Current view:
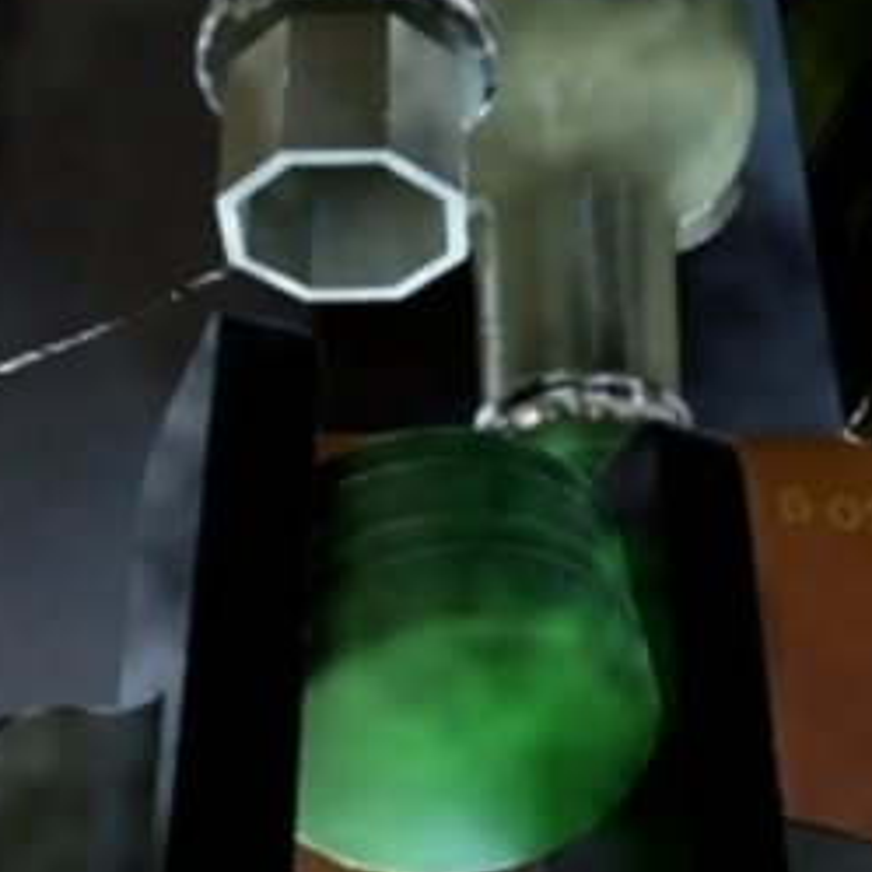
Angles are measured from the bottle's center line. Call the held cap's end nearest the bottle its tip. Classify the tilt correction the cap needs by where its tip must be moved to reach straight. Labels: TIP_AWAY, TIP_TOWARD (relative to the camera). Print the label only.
TIP_TOWARD
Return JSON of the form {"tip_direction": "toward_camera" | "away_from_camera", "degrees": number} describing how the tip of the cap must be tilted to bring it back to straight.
{"tip_direction": "toward_camera", "degrees": 20}
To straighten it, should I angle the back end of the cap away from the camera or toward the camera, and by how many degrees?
Away from the camera, 20 degrees
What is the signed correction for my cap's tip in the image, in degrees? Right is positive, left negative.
6°
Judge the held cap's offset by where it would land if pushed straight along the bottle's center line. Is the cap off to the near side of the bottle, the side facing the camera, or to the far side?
near
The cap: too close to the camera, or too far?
Too close
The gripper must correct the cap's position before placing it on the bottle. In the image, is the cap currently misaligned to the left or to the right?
To the right
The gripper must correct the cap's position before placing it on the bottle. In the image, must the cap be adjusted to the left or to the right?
To the left
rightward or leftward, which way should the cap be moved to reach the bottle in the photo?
leftward
